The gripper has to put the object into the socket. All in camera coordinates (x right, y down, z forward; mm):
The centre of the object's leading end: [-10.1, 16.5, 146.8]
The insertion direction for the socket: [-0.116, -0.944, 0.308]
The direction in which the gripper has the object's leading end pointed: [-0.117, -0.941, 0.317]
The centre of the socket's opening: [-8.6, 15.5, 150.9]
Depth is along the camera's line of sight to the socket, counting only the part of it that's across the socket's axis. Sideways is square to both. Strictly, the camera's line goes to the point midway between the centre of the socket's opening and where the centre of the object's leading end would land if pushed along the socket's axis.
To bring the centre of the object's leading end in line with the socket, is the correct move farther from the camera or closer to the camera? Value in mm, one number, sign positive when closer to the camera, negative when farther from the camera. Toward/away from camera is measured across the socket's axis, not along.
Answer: -3

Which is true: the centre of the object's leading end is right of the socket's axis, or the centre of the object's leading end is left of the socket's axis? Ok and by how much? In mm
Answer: Left, 2 mm

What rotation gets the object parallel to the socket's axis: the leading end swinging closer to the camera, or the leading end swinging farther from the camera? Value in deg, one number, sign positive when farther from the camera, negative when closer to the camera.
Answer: -1
